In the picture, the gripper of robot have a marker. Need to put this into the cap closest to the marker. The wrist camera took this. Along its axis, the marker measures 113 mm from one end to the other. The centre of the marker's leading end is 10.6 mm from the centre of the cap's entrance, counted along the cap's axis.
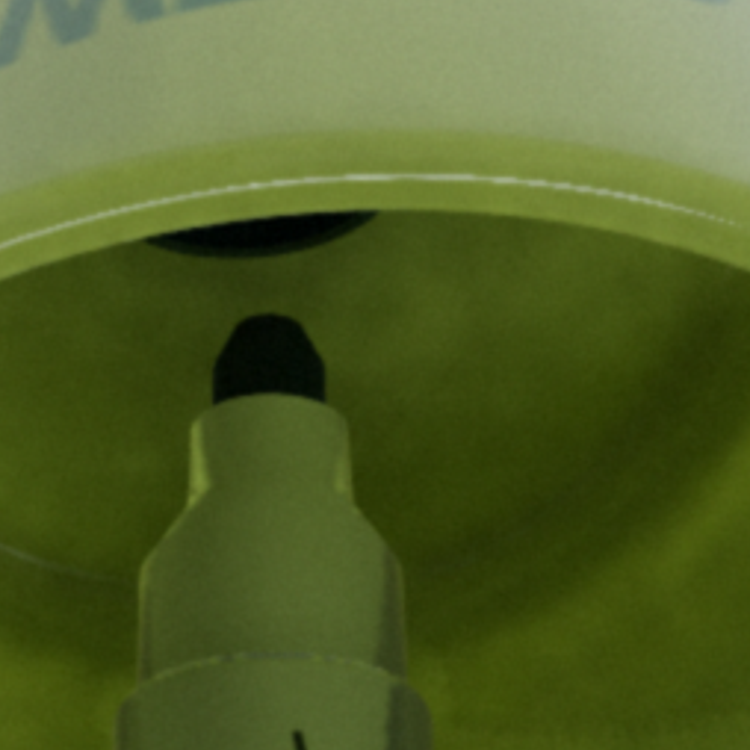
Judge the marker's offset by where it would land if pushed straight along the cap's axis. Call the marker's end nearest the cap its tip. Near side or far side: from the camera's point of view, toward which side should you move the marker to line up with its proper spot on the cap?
Far side

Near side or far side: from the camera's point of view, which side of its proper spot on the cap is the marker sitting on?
Near side

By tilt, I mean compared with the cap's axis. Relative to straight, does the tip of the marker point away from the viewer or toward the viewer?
away

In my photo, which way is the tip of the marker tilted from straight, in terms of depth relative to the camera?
Away from the camera

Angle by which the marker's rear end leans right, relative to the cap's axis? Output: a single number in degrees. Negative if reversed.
-3

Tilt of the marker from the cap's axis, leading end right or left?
Right

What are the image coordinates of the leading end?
(268, 319)

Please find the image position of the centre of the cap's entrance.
(250, 186)

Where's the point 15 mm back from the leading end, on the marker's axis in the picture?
(271, 555)

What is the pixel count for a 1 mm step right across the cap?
16.8

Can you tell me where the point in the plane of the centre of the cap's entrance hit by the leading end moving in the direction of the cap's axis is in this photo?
(255, 156)

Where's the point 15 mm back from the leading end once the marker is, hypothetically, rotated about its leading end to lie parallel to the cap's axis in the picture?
(288, 561)

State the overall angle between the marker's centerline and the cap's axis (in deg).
5°
